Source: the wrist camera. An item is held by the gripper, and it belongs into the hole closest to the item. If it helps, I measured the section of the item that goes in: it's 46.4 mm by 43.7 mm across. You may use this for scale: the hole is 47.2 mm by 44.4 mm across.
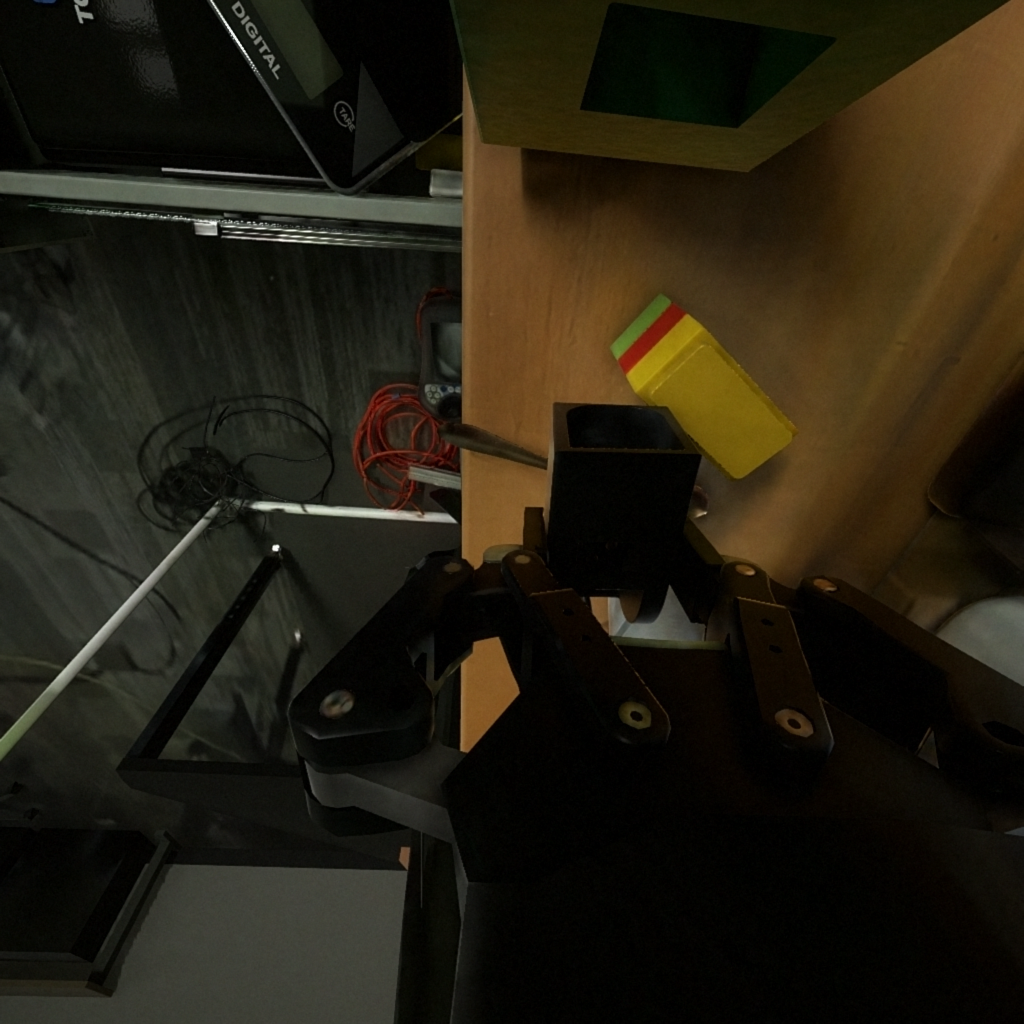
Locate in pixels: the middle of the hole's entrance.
x=686, y=78
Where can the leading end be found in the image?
x=619, y=426
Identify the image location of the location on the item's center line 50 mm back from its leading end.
x=599, y=548
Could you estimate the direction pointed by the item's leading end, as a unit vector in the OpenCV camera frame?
[0.03, -0.85, -0.53]
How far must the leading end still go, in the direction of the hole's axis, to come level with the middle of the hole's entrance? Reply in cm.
8.36 cm
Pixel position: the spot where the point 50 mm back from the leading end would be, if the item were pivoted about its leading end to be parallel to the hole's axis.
x=594, y=558
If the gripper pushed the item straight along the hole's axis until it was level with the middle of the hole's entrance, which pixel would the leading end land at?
x=678, y=106
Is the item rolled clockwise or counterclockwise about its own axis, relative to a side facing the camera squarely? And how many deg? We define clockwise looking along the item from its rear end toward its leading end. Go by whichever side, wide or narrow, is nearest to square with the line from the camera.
Clockwise, 11 degrees
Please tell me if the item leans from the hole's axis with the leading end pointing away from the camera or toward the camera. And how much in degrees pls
Toward, 9 degrees
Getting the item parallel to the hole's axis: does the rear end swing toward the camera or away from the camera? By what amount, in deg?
Toward, 9 degrees
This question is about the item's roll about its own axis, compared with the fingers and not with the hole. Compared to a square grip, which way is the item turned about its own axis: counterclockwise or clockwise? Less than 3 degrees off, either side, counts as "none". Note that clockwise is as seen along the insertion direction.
none
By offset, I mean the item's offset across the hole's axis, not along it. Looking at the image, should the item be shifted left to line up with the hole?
No
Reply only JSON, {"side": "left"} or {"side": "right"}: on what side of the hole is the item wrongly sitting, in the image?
{"side": "left"}
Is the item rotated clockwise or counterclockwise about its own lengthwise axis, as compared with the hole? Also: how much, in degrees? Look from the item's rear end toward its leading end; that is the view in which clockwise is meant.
Counterclockwise, 2 degrees
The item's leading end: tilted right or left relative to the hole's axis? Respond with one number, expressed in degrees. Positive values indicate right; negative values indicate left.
-1
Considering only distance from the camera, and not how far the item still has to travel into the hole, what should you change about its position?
Move it closer to the camera
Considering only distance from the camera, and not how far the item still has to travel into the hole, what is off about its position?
It is too far from the camera
